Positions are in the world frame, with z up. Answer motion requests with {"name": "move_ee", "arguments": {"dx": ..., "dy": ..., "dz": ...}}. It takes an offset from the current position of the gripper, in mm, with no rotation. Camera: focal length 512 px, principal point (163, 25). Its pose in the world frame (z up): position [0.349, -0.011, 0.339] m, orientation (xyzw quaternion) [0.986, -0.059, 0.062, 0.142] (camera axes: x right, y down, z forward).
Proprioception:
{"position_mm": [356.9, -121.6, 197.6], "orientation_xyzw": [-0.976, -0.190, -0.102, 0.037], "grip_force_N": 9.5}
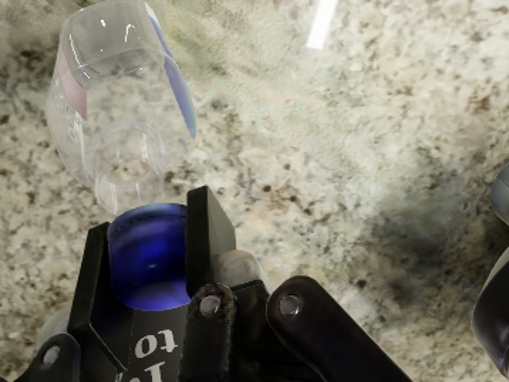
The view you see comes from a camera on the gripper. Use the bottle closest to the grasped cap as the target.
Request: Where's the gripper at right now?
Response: [356.9, -121.6, 197.6]

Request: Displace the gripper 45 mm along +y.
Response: {"name": "move_ee", "arguments": {"dx": 0.0, "dy": 45.0, "dz": 0.0}}

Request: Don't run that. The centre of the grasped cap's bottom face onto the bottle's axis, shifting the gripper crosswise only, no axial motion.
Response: {"name": "move_ee", "arguments": {"dx": -6.4, "dy": 0.5, "dz": 0.0}}
